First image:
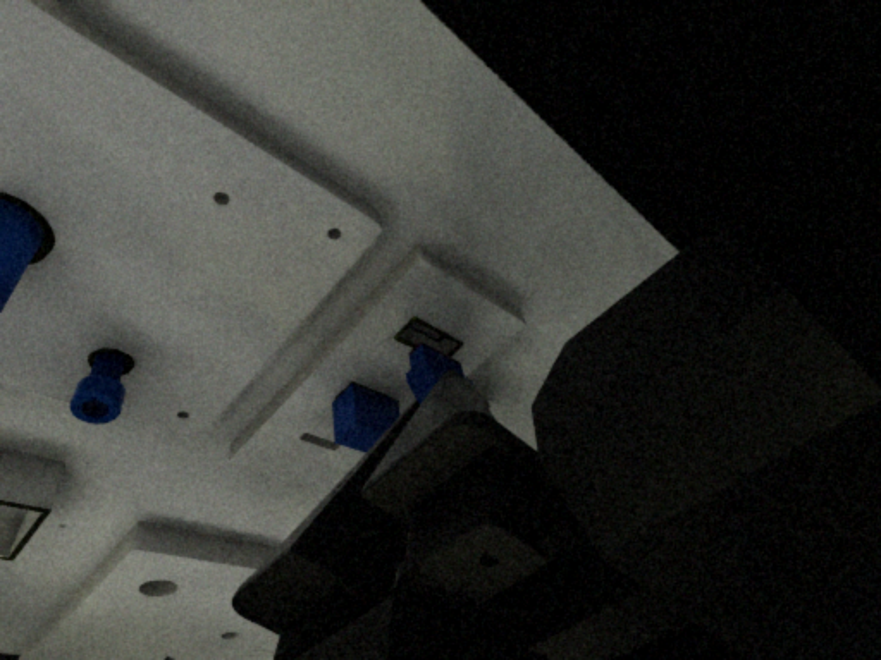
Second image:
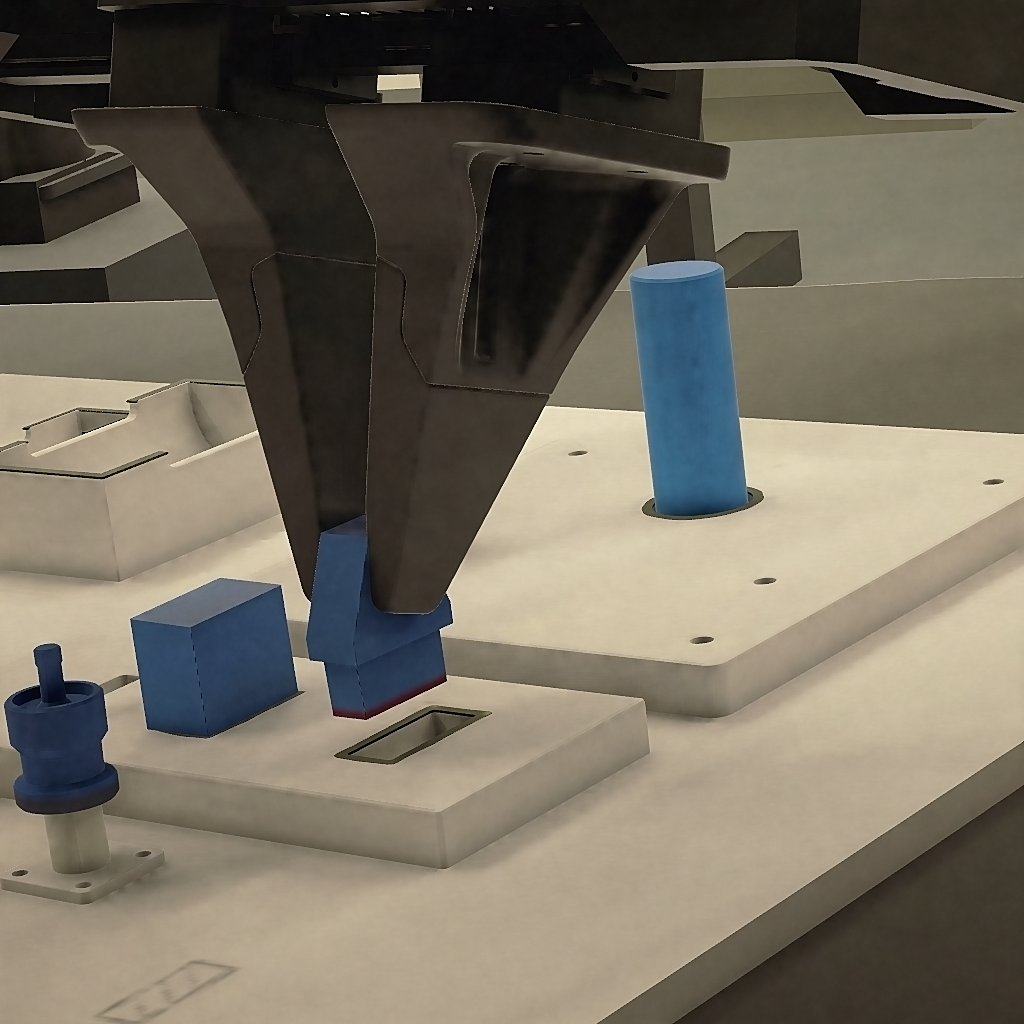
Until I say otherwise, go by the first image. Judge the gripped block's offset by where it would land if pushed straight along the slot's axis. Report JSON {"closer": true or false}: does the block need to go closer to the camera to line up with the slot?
{"closer": true}

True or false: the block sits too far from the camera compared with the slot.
True

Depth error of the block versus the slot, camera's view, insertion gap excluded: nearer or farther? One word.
farther
